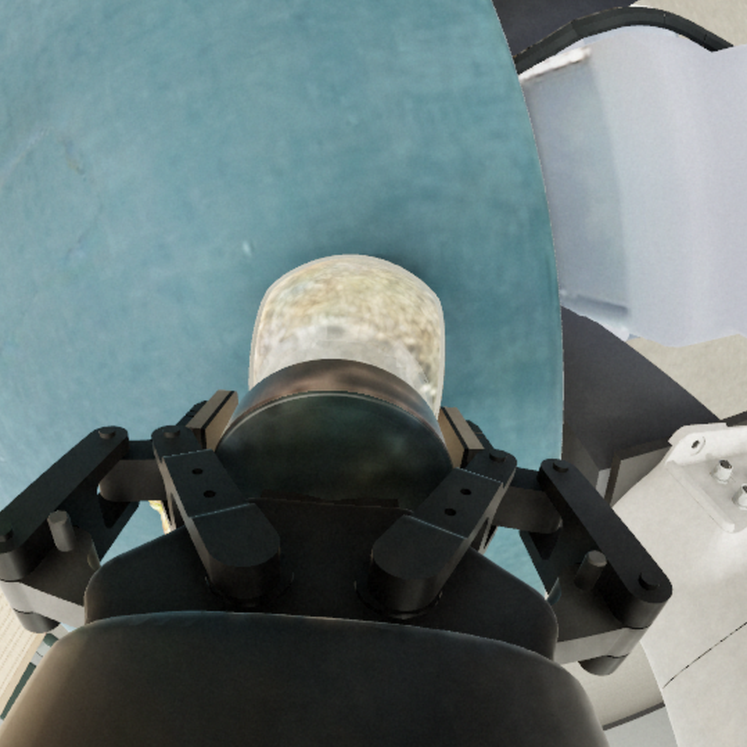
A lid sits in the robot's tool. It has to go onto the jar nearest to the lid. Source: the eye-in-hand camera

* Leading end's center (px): (333, 460)
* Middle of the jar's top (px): (335, 446)
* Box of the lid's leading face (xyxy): [226, 358, 442, 537]
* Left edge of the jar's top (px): (239, 428)
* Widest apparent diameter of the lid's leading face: 216 px
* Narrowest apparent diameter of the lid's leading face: 179 px
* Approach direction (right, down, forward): [0.09, -0.39, 0.92]
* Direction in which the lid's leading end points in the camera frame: [0.02, -0.33, 0.94]
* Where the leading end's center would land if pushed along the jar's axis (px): (335, 449)
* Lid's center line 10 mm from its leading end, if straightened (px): (329, 482)

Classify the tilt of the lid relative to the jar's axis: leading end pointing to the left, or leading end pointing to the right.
Left

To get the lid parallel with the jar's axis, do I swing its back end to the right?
No

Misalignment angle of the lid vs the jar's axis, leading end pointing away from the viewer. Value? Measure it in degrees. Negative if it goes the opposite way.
4
